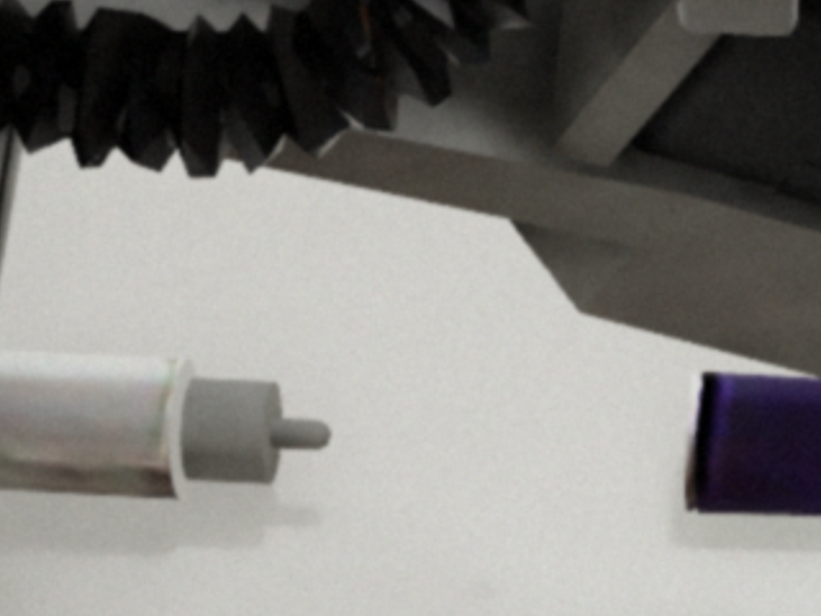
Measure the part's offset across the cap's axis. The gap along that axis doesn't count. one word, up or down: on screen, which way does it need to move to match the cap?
up
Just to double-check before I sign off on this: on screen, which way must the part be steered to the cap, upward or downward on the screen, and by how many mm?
Upward, 0.9 mm
